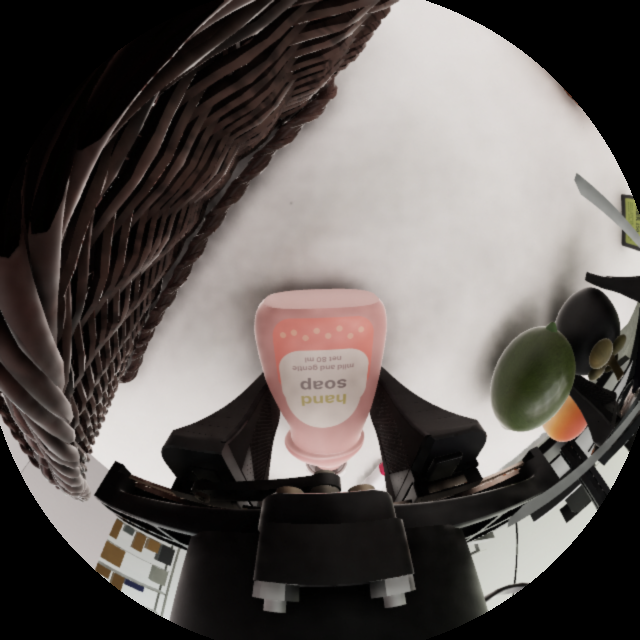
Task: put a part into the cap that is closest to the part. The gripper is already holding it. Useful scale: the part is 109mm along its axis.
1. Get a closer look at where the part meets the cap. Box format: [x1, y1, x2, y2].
[250, 380, 390, 520]
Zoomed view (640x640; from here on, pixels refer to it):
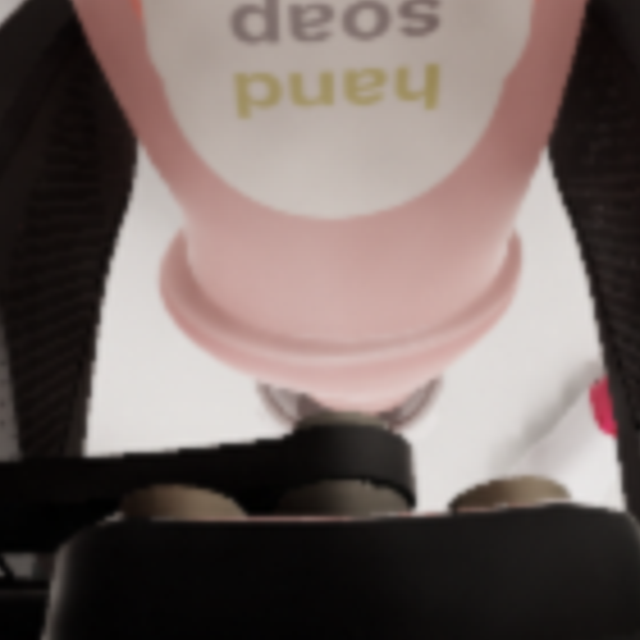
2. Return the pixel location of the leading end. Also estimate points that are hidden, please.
(360,360)
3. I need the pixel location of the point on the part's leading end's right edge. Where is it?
(425,359)
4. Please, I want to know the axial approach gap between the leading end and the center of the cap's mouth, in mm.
3 mm
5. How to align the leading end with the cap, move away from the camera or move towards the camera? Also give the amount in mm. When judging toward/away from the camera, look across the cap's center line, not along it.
Away, 1 mm
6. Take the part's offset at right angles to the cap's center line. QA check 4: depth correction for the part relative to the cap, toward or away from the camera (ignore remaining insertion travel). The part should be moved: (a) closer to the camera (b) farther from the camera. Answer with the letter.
b
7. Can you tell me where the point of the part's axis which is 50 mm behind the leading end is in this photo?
(362,125)
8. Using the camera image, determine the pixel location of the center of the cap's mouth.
(349,365)
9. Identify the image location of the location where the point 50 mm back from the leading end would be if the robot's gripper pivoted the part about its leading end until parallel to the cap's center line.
(361,120)
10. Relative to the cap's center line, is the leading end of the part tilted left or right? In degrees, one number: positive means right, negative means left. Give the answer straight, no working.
0
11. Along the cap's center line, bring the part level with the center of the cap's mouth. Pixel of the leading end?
(360,372)
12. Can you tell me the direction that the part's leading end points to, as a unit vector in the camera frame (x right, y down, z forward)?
[0.02, 0.92, 0.38]
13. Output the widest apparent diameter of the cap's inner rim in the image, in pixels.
163 px
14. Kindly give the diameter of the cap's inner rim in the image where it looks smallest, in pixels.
128 px
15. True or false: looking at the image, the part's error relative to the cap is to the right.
True
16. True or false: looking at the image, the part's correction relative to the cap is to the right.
False
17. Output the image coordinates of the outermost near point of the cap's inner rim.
(348,433)
